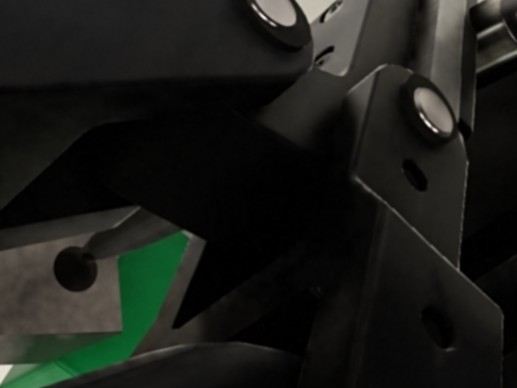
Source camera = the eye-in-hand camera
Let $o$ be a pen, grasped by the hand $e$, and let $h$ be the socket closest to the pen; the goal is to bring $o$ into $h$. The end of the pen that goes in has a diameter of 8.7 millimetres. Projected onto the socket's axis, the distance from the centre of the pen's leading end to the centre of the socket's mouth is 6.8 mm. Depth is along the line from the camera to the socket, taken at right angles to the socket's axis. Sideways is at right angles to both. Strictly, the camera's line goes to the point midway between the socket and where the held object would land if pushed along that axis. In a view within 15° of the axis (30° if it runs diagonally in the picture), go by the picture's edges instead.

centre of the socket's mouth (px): (75, 269)
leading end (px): (87, 253)
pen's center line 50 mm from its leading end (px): (206, 190)
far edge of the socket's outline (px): (94, 258)
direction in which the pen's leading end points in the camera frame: [-0.56, 0.28, 0.78]
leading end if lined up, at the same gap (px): (88, 261)
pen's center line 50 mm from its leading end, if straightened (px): (207, 185)
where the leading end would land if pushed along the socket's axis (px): (74, 260)
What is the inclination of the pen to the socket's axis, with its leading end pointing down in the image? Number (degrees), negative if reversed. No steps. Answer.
-1
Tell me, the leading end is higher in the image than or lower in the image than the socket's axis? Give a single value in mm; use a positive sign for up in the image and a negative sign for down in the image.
1.7
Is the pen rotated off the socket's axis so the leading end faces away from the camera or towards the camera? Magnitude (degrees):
away, 1°
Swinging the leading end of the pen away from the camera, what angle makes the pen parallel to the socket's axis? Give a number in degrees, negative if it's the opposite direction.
-1
